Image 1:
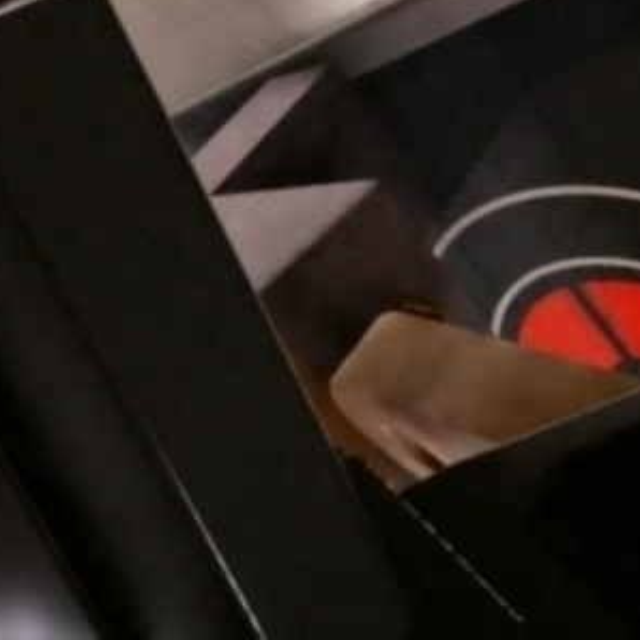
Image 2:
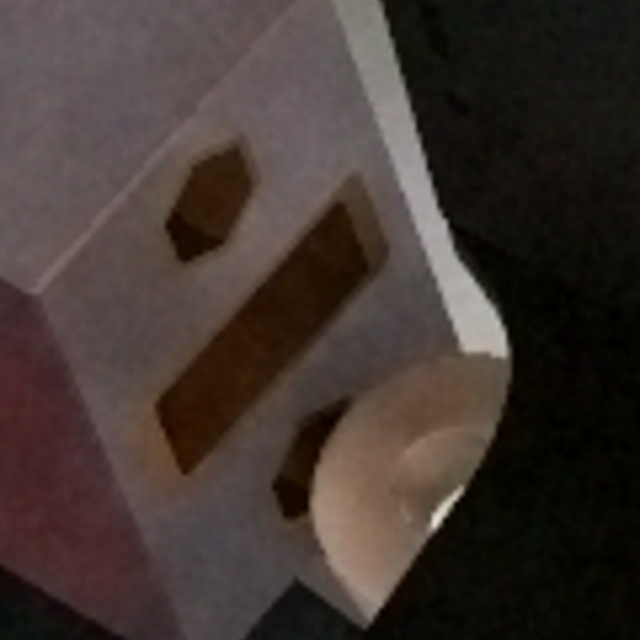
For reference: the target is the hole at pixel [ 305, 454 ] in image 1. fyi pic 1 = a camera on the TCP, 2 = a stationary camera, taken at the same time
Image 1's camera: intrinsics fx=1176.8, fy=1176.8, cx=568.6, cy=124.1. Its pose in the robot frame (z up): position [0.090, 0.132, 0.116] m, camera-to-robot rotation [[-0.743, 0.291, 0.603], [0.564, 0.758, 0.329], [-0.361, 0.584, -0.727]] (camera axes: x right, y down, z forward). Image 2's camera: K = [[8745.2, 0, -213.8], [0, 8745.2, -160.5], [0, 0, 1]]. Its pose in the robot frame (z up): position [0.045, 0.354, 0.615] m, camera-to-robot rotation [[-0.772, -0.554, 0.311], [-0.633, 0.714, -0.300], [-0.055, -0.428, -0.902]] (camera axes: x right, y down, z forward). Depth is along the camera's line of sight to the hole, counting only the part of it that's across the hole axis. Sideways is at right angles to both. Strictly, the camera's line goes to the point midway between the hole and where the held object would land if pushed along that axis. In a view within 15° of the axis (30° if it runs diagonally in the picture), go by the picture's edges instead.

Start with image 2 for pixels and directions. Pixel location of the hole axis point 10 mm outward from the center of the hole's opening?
(373, 399)

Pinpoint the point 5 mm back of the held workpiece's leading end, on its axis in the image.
(416, 468)

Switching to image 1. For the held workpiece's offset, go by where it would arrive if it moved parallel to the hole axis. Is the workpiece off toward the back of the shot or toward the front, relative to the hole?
Toward the back

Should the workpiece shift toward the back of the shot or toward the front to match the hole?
Toward the front

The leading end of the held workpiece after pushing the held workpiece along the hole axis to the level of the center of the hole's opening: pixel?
(355, 388)

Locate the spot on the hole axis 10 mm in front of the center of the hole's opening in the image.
(350, 470)

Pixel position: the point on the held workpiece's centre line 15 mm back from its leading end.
(478, 426)

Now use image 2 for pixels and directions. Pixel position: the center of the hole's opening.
(262, 337)

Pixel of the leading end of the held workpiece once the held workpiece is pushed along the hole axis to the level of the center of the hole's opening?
(298, 392)

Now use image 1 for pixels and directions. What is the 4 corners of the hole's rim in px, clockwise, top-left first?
(203, 413), (275, 345), (398, 492), (335, 562)

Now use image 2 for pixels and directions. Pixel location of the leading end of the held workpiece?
(367, 431)

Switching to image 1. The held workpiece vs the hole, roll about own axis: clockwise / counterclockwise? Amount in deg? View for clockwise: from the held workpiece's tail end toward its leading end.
Counterclockwise, 8°

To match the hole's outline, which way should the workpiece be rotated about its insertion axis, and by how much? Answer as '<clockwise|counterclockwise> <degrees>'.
clockwise 8

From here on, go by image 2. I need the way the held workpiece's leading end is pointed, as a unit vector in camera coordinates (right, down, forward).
[-0.63, -0.47, 0.62]

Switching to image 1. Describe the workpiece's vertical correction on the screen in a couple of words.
Move it down

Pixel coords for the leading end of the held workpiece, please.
(384, 394)

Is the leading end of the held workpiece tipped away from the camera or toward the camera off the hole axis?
Toward

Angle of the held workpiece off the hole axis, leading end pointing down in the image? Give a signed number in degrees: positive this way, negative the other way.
-3

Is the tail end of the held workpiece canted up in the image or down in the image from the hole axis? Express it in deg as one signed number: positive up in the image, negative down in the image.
-3

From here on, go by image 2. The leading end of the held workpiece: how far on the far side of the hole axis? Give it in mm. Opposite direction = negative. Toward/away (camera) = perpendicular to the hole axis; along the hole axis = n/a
7.6

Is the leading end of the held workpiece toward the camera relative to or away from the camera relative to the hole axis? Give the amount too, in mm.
Away, 7.6 mm
